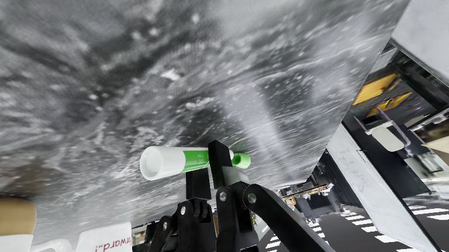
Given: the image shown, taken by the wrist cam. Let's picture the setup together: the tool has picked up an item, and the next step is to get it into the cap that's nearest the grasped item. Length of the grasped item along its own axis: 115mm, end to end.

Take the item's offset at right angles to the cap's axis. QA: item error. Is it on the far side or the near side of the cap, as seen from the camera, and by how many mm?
Far side, 4 mm
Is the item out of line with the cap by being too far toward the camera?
No
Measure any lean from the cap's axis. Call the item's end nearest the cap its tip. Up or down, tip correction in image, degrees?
Down 8°
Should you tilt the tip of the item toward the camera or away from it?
toward
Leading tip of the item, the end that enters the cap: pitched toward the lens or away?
Away
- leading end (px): (233, 155)
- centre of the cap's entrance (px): (235, 159)
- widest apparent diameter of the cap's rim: 11 px
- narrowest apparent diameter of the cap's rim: 9 px
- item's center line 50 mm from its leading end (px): (212, 157)
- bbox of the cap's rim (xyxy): [231, 153, 240, 164]
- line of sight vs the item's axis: 23°
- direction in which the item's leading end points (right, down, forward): [0.43, 0.13, 0.89]
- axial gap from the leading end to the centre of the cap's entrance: 1 mm
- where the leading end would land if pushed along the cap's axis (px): (233, 155)
